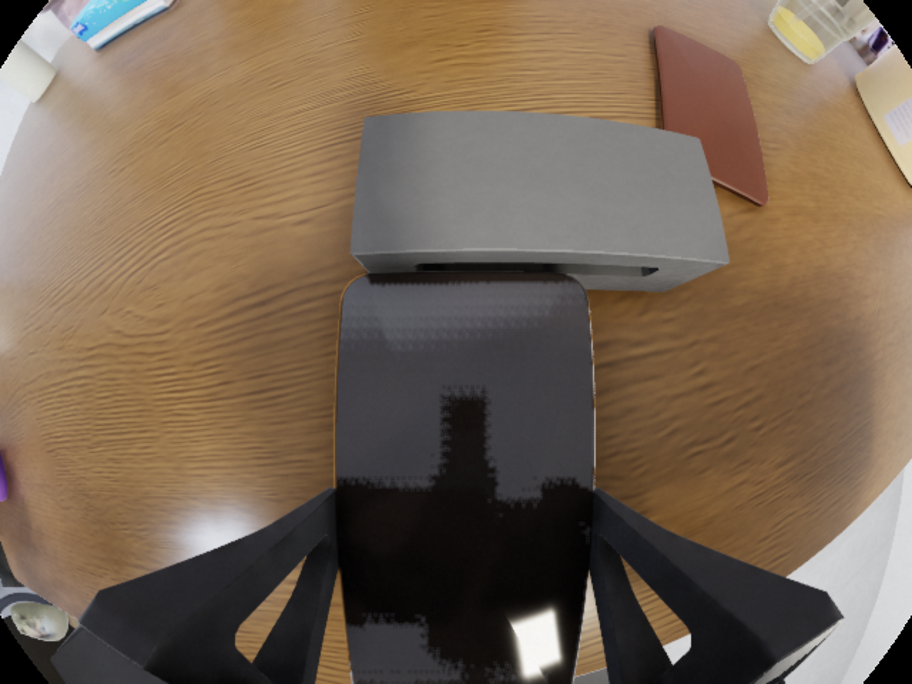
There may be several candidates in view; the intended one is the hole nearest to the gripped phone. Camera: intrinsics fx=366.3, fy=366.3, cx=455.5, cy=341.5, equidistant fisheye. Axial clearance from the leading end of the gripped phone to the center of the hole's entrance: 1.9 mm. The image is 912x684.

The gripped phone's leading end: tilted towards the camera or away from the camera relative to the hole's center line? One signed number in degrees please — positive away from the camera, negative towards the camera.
6
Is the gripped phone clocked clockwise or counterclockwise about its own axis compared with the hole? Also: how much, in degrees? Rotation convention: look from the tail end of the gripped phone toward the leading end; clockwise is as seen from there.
0 degrees
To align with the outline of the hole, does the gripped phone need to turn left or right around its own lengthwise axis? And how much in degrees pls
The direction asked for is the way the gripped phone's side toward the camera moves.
0 degrees
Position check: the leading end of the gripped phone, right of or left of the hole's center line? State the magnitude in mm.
23.8 mm left
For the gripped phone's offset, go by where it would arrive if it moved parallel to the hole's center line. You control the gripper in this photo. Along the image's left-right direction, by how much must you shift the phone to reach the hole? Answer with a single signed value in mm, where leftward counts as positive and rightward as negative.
-23.8 mm
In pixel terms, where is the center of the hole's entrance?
(542, 268)
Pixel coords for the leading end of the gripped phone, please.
(464, 274)
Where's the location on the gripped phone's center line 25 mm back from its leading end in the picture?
(464, 357)
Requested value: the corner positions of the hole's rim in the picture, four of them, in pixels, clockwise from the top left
(413, 263), (662, 268), (646, 277), (418, 274)
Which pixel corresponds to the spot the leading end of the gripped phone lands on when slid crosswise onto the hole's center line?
(543, 274)
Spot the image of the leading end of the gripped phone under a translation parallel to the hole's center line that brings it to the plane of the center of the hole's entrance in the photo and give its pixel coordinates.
(464, 268)
